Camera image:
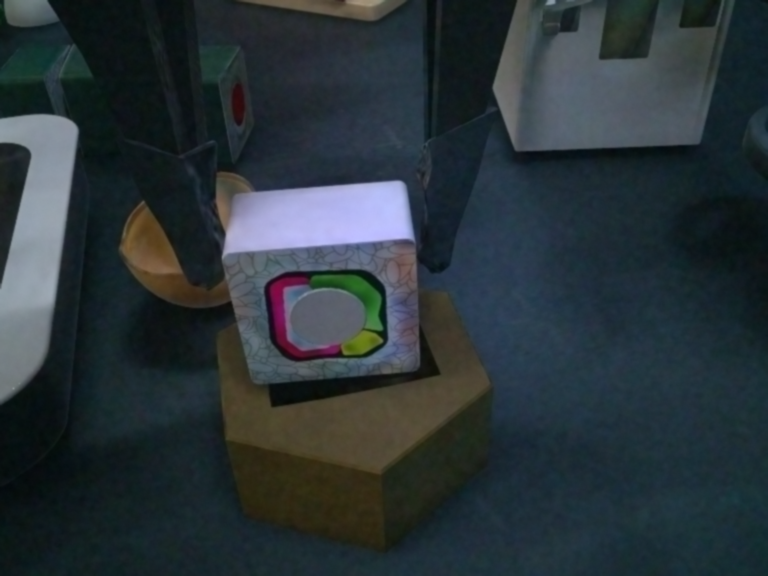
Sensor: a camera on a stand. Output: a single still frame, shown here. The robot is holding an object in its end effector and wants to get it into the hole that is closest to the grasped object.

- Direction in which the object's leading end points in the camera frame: [0.06, 0.76, 0.65]

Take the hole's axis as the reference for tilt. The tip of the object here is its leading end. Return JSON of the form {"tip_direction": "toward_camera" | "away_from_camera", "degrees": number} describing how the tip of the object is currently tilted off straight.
{"tip_direction": "away_from_camera", "degrees": 2}

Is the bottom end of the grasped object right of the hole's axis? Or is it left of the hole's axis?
Left

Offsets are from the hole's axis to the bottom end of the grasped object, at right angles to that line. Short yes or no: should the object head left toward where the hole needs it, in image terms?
No
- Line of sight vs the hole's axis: 46°

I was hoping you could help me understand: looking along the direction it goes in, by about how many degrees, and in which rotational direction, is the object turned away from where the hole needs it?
10° clockwise

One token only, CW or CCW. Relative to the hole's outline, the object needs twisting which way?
CCW
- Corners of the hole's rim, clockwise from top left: x=260, y=339, x=414, y=311, x=441, y=376, x=271, y=409
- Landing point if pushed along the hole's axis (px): x=337, y=357
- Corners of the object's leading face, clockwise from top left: x=258, y=320, x=411, y=307, x=420, y=371, x=252, y=385

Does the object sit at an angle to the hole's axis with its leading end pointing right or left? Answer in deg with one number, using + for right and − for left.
1
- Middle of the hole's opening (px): x=347, y=356

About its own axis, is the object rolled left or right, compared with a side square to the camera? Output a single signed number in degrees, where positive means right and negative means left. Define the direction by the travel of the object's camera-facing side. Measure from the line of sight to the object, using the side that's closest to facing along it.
-5

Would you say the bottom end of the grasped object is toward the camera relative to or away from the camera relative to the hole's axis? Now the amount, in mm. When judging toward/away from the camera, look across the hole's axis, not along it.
0 mm
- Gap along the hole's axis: 4 mm

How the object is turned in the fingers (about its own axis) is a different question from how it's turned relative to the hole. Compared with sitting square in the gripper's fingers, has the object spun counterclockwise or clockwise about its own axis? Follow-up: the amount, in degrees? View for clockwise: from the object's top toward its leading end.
1° counterclockwise
